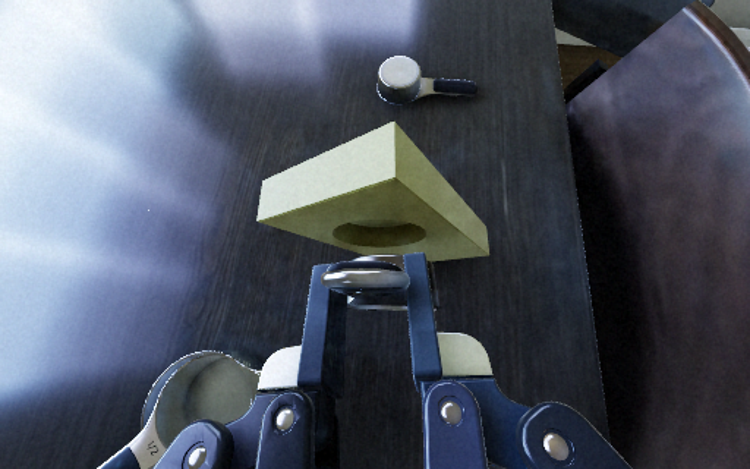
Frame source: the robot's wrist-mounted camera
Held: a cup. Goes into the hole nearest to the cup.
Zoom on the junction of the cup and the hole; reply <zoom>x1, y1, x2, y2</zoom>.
<zoom>280, 170, 460, 350</zoom>
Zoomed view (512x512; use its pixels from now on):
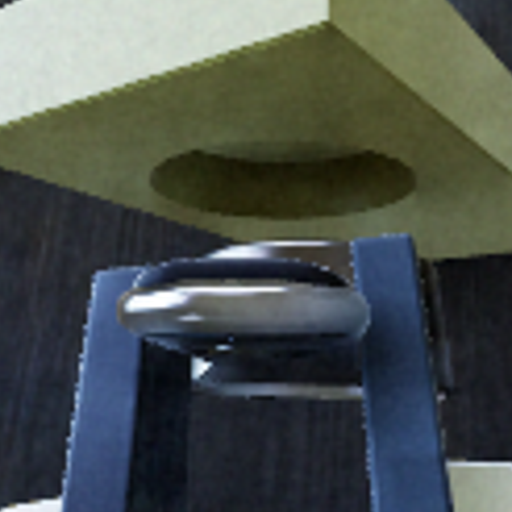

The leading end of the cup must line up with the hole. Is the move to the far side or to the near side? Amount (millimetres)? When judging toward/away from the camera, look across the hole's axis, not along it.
Unclear from this view: somewhere between 1 mm to the far side and 15 mm to the far side. I'd look again from closer, or from another side.
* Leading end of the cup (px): [306, 266]
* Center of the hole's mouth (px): [282, 186]
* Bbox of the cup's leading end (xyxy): [181, 235, 435, 289]
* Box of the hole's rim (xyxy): [148, 140, 417, 219]
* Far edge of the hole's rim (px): [284, 219]
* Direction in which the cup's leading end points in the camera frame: [0.02, -0.95, 0.31]
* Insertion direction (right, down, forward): [0.01, -0.96, 0.29]
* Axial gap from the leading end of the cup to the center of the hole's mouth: 20 mm
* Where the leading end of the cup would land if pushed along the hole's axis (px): [306, 182]
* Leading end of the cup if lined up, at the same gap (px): [282, 269]
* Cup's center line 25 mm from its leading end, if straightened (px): [307, 380]
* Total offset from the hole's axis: 7 mm
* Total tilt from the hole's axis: 1°
